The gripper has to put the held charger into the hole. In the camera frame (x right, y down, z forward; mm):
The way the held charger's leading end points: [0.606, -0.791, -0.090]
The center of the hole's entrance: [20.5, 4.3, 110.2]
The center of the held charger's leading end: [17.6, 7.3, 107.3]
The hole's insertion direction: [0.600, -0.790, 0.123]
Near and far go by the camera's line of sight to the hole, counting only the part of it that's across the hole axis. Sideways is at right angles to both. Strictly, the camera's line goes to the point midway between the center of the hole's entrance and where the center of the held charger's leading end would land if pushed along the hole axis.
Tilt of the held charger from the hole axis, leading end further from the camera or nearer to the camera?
nearer

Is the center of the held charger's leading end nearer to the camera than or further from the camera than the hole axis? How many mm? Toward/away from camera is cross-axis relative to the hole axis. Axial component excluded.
nearer, 2.5 mm

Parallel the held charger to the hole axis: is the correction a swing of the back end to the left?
no
